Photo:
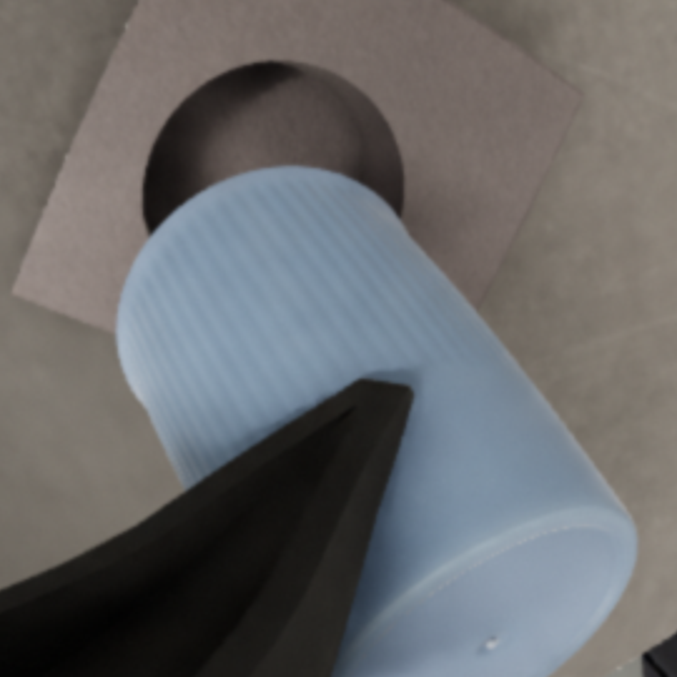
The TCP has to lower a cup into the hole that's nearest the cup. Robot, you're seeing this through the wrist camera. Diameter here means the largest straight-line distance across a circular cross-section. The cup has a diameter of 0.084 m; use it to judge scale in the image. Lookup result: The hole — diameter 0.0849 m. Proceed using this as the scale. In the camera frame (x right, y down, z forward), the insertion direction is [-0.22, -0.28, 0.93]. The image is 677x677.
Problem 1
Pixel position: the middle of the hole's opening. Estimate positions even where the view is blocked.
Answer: [279, 197]
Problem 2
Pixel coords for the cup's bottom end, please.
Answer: [275, 318]
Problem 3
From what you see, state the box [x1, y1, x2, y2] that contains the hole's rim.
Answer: [143, 60, 404, 324]
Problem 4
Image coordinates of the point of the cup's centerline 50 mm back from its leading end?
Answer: [348, 430]
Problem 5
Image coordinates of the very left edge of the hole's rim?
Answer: [142, 204]
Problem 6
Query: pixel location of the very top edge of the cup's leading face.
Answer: [283, 164]
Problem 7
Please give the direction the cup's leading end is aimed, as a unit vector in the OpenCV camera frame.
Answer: [-0.29, -0.40, 0.87]
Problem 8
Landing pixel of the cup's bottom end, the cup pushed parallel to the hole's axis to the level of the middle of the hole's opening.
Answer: [245, 273]
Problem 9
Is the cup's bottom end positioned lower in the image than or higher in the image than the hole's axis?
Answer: lower
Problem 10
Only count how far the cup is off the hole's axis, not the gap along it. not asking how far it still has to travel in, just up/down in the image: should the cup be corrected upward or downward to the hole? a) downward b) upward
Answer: b
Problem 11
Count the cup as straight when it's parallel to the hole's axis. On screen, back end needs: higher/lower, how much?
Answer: Higher, 7°
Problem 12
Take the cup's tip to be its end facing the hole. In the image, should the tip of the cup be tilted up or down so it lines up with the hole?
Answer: down
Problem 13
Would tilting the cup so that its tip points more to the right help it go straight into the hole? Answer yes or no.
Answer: yes
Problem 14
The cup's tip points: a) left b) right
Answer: a
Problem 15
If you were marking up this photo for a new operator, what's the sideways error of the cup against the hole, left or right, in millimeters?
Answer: Left, 11.0 mm
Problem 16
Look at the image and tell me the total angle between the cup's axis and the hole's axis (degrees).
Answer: 9 deg
